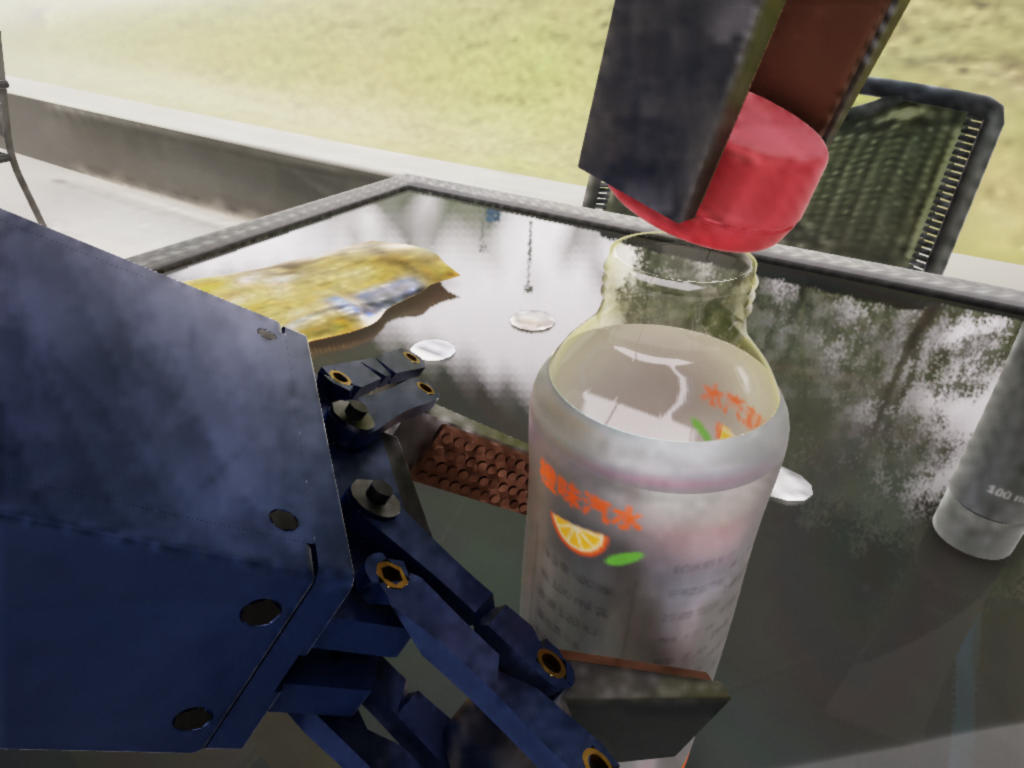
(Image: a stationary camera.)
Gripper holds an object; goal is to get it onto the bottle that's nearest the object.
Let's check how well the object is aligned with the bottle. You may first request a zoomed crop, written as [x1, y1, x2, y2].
[560, 90, 840, 370]
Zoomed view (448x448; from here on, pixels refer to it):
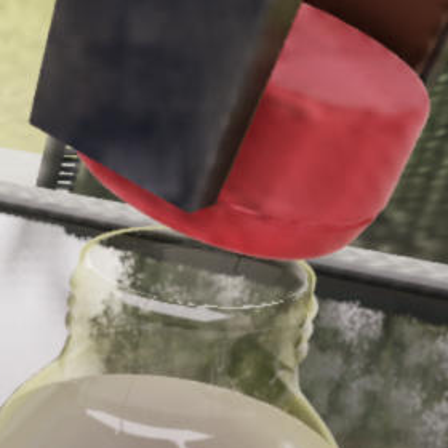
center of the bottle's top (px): x=195, y=263
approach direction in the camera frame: [-0.03, 0.85, 0.53]

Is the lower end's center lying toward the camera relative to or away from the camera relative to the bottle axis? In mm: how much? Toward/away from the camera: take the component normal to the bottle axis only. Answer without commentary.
away, 0.1 mm

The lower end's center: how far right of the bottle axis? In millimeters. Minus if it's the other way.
-0.3
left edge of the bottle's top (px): x=79, y=249
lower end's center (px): x=208, y=177

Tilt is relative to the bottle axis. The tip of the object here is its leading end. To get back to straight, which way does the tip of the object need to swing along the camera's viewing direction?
Toward the camera

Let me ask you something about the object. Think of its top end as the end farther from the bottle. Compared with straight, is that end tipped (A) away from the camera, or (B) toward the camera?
B
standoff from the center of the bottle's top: 11.0 mm
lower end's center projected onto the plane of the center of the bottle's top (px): x=193, y=263
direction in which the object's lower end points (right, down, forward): [-0.25, 0.70, 0.67]

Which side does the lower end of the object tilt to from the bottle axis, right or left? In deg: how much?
left, 15.8 deg

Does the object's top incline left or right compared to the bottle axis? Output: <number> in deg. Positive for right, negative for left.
15.8
